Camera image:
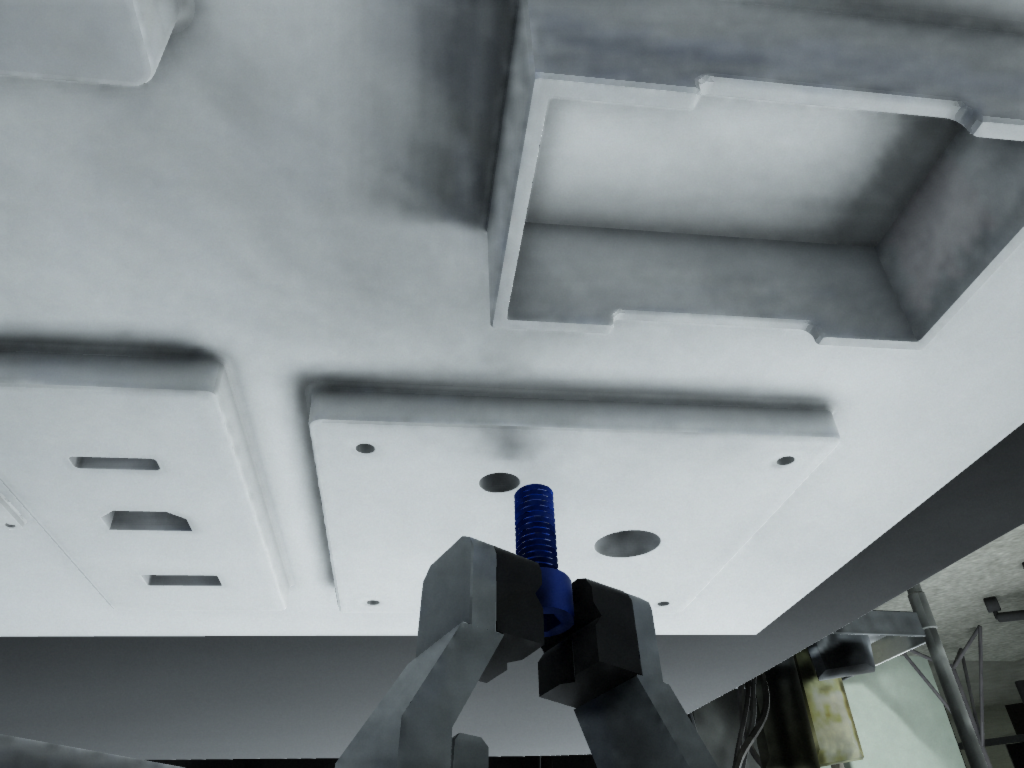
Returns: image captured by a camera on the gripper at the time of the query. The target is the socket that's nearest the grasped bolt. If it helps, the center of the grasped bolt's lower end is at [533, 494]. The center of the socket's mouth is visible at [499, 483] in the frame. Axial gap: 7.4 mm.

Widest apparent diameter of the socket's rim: 40 px
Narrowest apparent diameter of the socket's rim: 19 px
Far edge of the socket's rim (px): [500, 492]
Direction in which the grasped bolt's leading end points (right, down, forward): [-0.02, -0.72, 0.69]
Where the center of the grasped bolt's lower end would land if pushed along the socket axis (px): [531, 463]
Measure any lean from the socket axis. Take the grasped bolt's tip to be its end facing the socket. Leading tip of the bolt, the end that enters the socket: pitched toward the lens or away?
Away
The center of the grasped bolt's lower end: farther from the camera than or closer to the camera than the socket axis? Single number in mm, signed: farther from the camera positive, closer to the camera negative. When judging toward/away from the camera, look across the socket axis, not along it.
-8
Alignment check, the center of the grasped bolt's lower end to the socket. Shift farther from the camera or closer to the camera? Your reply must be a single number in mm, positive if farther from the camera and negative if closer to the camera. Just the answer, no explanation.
8
